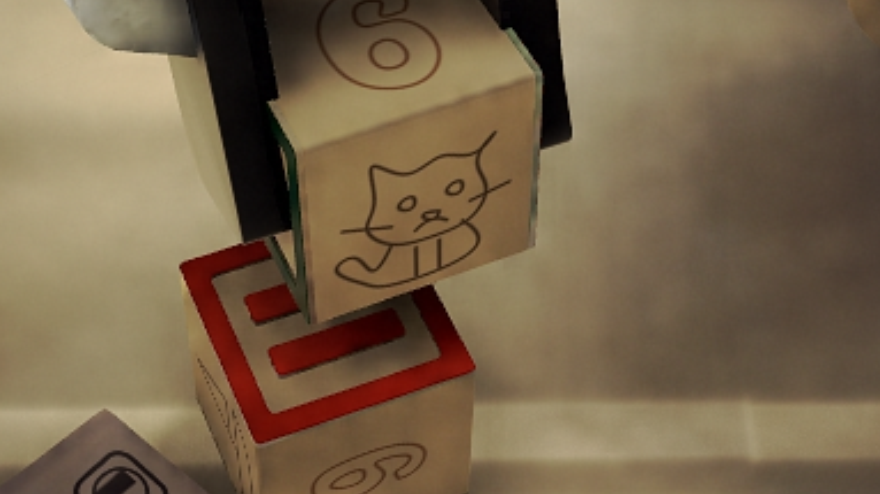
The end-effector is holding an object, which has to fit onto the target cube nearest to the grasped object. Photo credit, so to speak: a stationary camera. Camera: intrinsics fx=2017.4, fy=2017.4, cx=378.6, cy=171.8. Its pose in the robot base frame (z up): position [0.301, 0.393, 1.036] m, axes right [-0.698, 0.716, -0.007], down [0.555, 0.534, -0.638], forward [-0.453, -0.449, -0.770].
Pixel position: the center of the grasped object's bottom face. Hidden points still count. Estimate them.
[376, 206]
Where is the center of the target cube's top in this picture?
[324, 314]
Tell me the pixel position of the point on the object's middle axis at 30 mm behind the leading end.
[369, 29]
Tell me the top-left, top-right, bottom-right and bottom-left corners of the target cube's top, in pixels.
[175, 261], [387, 193], [479, 368], [255, 446]
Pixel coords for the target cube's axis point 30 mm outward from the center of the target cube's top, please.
[317, 160]
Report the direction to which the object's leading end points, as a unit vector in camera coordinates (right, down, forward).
[0.03, 0.68, 0.73]
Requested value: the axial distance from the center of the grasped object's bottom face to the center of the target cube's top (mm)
8.9 mm
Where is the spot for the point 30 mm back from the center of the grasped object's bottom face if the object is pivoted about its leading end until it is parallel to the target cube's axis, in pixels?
[374, 41]
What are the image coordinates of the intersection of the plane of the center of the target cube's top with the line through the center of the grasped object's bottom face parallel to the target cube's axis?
[376, 249]
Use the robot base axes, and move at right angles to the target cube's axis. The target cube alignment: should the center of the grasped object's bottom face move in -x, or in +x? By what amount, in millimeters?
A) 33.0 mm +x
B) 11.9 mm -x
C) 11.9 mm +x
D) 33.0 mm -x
C
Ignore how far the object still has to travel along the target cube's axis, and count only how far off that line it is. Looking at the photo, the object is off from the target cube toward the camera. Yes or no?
No
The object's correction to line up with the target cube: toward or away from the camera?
Toward
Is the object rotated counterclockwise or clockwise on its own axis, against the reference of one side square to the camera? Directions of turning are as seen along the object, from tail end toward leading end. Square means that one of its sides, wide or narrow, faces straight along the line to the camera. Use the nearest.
Counterclockwise
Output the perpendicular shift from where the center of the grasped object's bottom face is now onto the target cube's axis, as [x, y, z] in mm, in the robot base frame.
[11.9, 2.4, 0.0]
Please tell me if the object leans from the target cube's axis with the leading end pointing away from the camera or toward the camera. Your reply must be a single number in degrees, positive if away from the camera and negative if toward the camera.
-4
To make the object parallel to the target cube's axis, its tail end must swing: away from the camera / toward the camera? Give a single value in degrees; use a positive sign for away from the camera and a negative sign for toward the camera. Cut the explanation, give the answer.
-4
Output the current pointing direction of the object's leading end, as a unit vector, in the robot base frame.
[0.03, 0.06, -1.00]
